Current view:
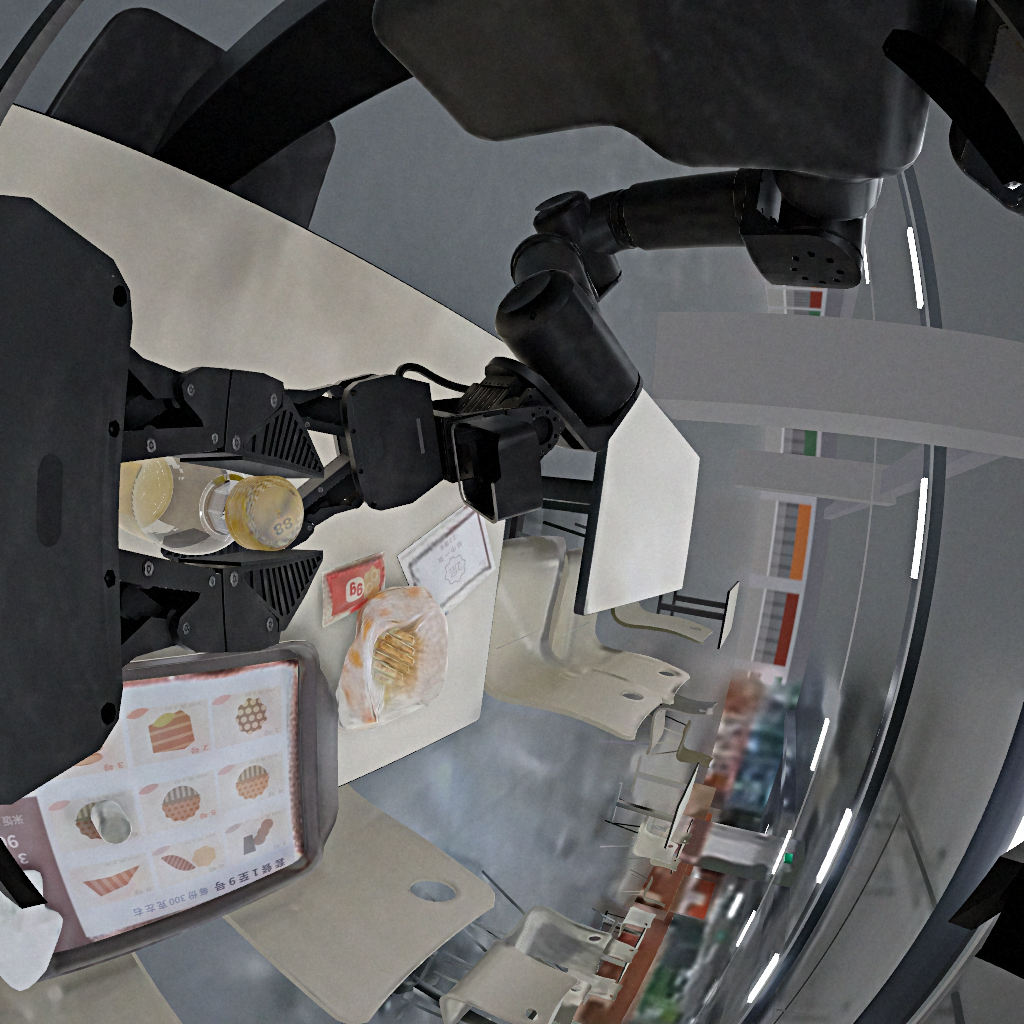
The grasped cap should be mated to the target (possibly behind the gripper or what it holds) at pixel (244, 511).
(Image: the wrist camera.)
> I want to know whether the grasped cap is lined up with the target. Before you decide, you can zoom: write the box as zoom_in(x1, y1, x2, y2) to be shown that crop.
zoom_in(190, 440, 320, 570)
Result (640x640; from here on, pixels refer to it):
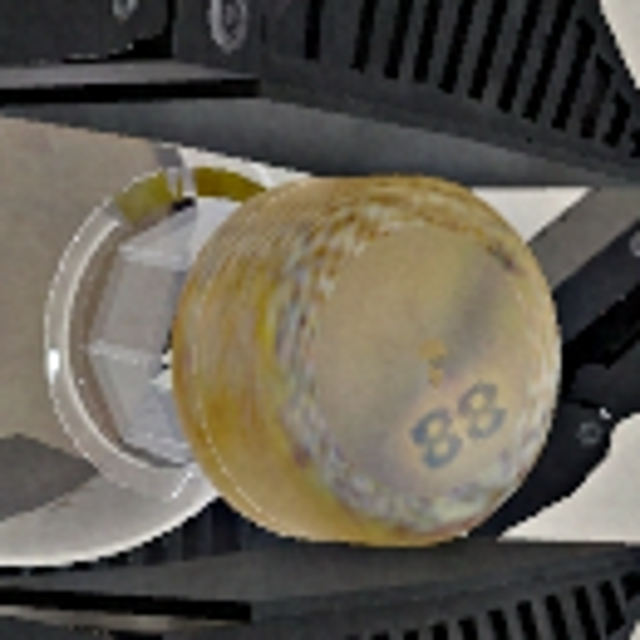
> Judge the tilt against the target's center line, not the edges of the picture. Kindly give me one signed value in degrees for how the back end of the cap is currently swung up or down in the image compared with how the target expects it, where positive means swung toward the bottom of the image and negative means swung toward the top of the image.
-5°
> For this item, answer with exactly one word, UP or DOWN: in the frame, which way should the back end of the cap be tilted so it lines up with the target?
DOWN
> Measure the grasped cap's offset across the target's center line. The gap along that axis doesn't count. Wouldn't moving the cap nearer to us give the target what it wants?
No
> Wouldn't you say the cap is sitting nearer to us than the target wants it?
Yes
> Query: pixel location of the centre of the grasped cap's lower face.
(318, 358)
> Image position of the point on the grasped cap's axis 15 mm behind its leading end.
(414, 360)
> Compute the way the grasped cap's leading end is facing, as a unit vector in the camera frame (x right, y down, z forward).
[-0.88, -0.01, 0.48]
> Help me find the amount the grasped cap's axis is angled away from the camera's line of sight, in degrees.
32 deg
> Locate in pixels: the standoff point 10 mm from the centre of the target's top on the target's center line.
(320, 363)
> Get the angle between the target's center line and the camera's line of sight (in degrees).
30 deg
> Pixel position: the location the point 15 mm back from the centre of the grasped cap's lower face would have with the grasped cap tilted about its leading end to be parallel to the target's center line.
(410, 376)
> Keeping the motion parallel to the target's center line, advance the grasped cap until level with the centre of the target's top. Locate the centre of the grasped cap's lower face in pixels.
(244, 343)
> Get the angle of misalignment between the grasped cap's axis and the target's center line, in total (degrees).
5 deg
